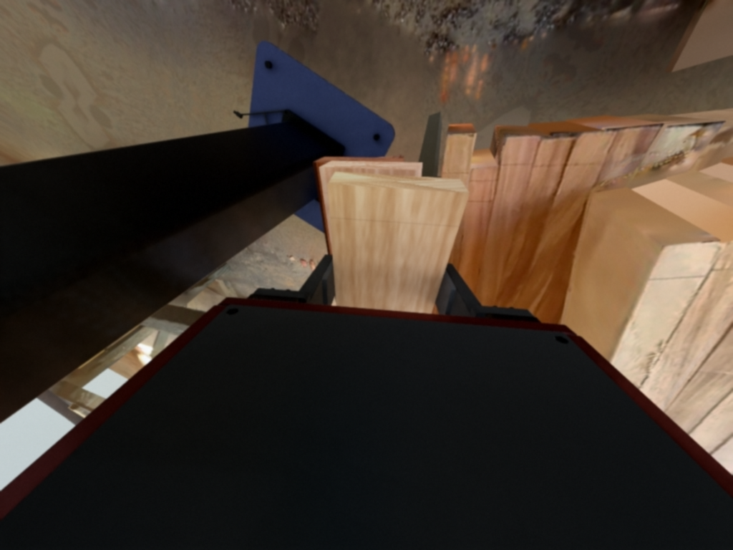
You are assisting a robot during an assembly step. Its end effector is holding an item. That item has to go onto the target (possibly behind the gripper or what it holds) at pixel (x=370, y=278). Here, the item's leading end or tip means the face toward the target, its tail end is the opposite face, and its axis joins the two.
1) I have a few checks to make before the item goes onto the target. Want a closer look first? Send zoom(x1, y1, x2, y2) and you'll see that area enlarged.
zoom(240, 10, 660, 430)
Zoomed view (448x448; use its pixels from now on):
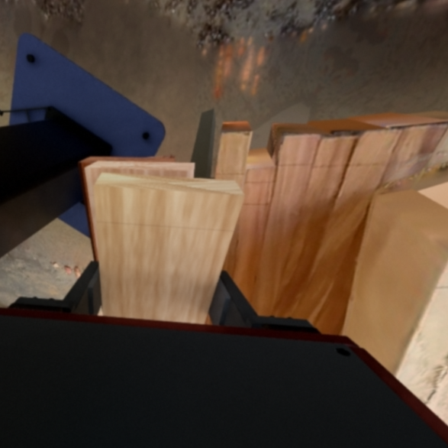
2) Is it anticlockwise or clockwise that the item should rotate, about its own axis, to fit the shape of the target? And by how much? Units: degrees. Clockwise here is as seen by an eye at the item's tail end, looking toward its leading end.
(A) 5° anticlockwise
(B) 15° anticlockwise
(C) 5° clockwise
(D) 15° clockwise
A
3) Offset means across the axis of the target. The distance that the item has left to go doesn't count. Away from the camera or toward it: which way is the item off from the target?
toward
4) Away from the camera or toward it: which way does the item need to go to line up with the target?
away
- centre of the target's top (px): (139, 286)
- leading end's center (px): (153, 303)
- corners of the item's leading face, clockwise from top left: (101, 172), (234, 180), (180, 373), (111, 367)
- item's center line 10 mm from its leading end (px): (152, 312)
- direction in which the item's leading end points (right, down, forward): [0.08, -0.64, 0.77]
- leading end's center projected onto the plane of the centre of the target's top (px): (159, 287)
